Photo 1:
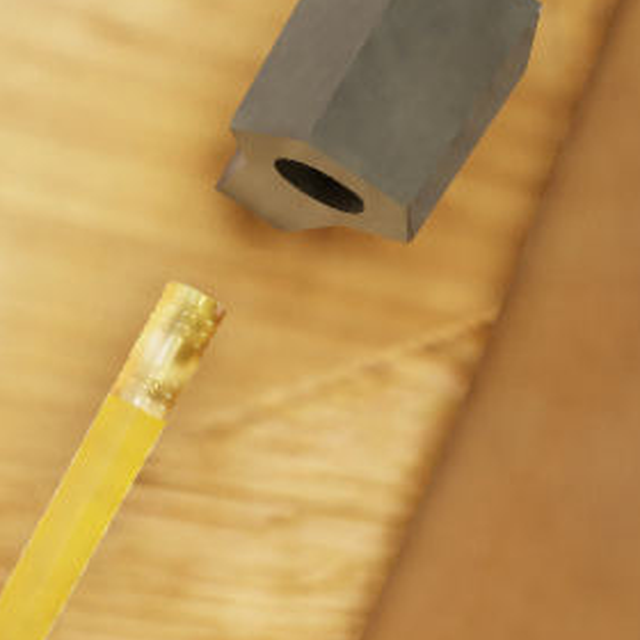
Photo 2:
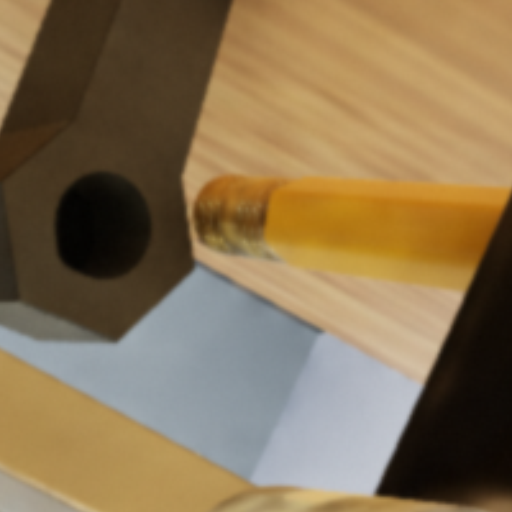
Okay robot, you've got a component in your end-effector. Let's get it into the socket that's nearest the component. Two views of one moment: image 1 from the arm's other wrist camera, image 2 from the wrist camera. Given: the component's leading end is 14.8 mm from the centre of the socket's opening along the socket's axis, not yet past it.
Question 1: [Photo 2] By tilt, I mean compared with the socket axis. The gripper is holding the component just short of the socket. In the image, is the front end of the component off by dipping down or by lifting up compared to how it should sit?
up
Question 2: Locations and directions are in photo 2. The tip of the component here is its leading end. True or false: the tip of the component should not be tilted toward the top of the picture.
True
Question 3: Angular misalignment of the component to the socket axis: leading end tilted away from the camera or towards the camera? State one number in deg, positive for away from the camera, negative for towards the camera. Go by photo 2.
+4
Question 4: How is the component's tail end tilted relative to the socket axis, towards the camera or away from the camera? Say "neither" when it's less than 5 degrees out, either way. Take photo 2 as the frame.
neither
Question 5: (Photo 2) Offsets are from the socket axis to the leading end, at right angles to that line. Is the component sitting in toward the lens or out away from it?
out
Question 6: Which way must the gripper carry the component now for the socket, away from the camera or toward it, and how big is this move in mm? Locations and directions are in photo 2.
Toward the camera, 5 mm.
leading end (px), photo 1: (199, 298)
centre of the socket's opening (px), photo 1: (320, 187)
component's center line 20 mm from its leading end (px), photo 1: (110, 460)
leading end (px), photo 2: (226, 215)
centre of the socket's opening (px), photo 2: (102, 227)
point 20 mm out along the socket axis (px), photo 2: (208, 216)
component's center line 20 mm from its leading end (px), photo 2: (342, 227)
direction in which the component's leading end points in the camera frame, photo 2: [-0.51, -0.07, 0.86]
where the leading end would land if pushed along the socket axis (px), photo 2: (147, 223)
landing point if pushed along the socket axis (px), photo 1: (277, 166)
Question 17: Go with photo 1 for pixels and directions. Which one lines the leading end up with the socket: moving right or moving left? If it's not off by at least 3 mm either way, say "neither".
right
